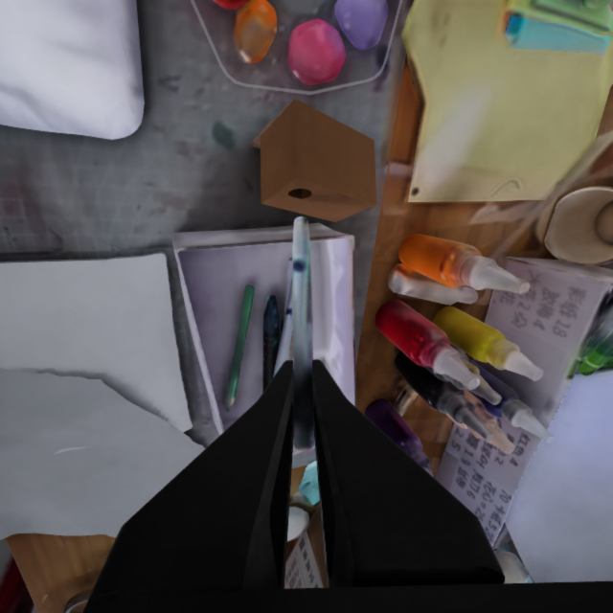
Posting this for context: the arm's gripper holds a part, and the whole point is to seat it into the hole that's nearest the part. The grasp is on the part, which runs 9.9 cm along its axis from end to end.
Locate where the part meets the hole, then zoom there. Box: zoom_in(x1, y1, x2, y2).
zoom_in(240, 170, 370, 300)
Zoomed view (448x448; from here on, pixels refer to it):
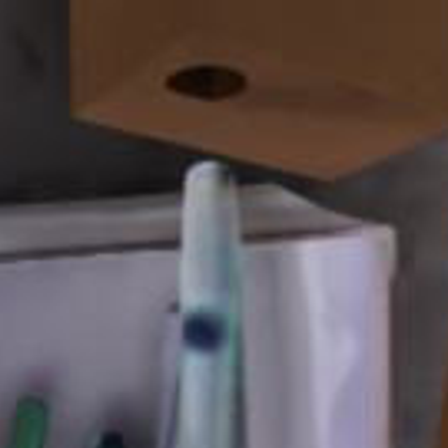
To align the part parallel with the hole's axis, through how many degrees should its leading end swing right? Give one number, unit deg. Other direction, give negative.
0
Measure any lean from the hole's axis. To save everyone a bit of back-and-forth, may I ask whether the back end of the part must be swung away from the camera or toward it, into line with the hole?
Away
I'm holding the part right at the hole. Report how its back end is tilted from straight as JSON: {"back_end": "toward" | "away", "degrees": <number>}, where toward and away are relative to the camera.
{"back_end": "toward", "degrees": 15}
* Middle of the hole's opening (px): x=206, y=84
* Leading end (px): x=209, y=169
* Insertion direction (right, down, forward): [-0.03, -1.00, 0.07]
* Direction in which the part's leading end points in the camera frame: [-0.02, -0.95, 0.31]
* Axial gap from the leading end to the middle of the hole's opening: 12.0 mm
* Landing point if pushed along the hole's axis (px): x=207, y=83
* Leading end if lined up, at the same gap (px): x=208, y=170
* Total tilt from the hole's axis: 15°
